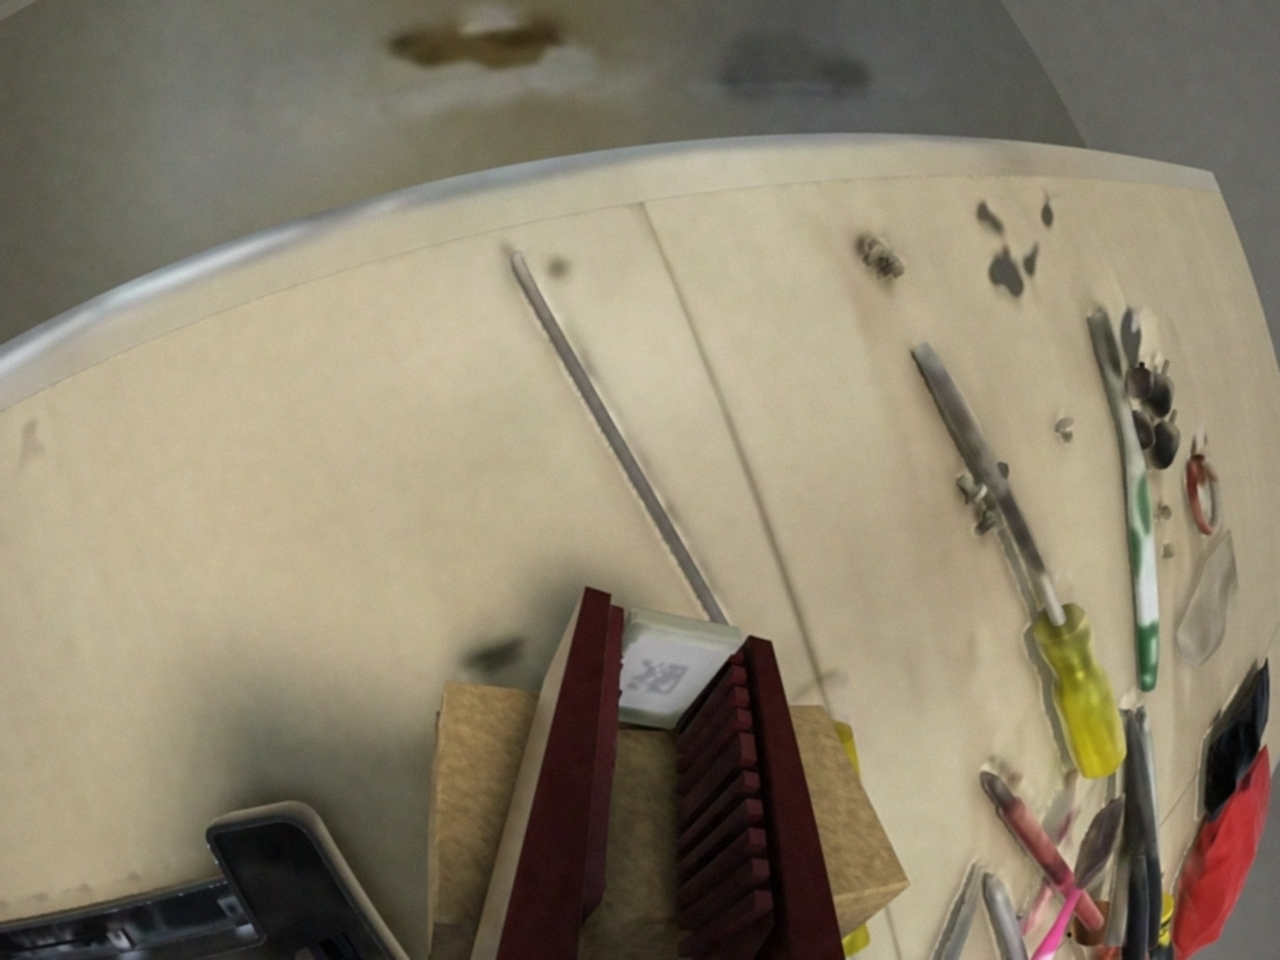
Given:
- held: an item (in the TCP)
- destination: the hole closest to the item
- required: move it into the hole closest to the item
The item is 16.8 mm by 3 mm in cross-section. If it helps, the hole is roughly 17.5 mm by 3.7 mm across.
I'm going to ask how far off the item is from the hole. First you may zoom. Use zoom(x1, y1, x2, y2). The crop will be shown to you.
zoom(510, 530, 750, 770)
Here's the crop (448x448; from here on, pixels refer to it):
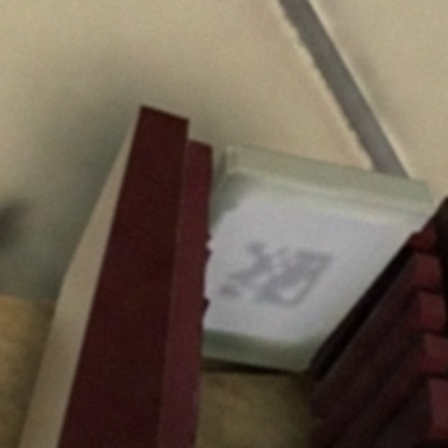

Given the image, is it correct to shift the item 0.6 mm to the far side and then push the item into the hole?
No. Tilt the item's rear end 7° left and 8° to the far side, pivoting on its leading end. Turn it 4° counterclockwise, as seen from its rear end. Then make that move, and slide it straight in.

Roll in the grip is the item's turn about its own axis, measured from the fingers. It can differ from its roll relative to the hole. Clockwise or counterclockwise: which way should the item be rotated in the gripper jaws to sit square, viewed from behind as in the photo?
Clockwise

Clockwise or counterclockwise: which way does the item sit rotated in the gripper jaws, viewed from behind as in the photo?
Counterclockwise

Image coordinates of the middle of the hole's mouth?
(211, 357)

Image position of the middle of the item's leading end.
(216, 347)

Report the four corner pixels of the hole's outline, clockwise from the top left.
(114, 335), (297, 346), (305, 376), (118, 366)

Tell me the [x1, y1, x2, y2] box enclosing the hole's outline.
[114, 335, 305, 376]

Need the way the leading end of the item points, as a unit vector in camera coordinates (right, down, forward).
[-0.36, 0.75, 0.56]

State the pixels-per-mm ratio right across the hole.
11.1

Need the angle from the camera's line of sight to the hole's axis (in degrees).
43

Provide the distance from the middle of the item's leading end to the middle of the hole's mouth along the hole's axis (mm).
2.1

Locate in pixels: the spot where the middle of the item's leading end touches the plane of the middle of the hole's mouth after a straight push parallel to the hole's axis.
(210, 362)

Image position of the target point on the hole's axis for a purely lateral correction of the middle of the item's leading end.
(217, 342)

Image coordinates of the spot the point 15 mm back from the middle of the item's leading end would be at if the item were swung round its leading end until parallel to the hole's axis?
(266, 229)

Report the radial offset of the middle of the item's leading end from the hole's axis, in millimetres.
0.6
